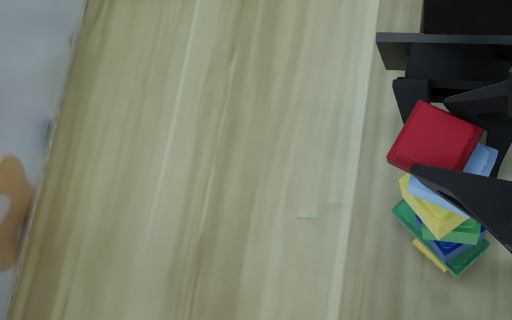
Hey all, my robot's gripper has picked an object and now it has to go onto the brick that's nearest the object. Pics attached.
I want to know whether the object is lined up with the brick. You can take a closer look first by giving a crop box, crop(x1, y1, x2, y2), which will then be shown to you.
crop(312, 60, 512, 260)
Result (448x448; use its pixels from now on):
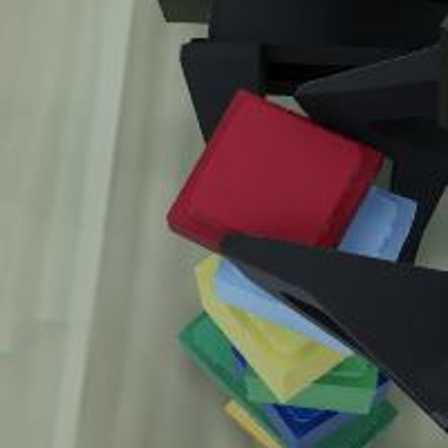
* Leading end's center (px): (274, 199)
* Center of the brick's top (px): (314, 234)
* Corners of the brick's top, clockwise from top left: (278, 154), (403, 200), (351, 317), (226, 266)
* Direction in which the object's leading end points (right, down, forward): [0.27, 0.30, 0.92]
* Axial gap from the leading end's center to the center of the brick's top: 4.2 mm
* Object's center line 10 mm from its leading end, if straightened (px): (273, 184)
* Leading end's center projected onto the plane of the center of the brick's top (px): (274, 205)
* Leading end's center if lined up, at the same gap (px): (314, 228)

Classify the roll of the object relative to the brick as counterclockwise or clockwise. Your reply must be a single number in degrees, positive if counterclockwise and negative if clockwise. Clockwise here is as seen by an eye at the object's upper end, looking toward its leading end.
-4

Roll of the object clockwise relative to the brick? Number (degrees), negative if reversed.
+4

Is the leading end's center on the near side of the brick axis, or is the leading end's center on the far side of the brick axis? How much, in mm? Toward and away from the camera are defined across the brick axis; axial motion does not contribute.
6.3 mm to the far side
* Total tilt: 1 deg
